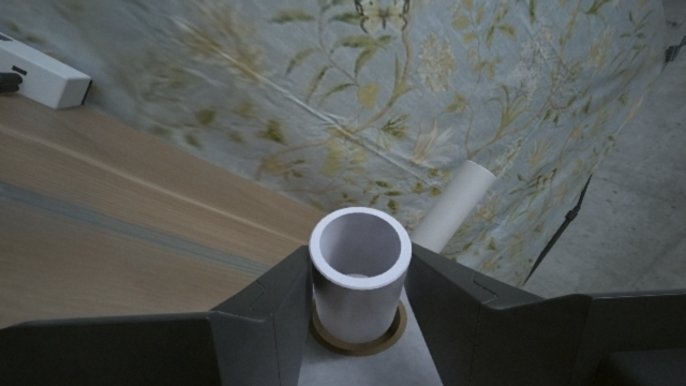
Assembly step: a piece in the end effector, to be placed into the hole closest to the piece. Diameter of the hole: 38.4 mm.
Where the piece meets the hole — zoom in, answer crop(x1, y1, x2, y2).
crop(250, 96, 540, 386)
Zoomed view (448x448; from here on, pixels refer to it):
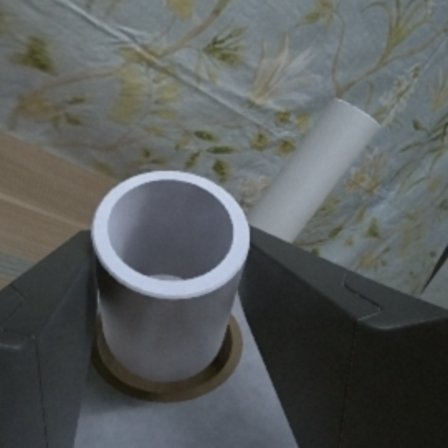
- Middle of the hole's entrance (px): [164, 334]
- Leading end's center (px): [163, 317]
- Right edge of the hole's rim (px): [231, 333]
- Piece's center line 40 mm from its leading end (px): [170, 226]
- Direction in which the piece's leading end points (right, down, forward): [0.00, 0.74, 0.67]
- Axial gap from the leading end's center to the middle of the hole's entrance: 8.3 mm
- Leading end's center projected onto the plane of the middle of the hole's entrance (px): [164, 341]
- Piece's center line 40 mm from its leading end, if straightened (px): [159, 185]
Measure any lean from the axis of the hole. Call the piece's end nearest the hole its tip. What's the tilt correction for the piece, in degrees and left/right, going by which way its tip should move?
3° right
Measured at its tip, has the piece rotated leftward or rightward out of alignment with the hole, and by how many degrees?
Leftward, 3°
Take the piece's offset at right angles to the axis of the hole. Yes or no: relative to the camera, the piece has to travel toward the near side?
No
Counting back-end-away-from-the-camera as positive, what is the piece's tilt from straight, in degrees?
-21 degrees
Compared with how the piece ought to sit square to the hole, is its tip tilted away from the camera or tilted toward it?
Away from the camera
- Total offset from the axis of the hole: 2.7 mm
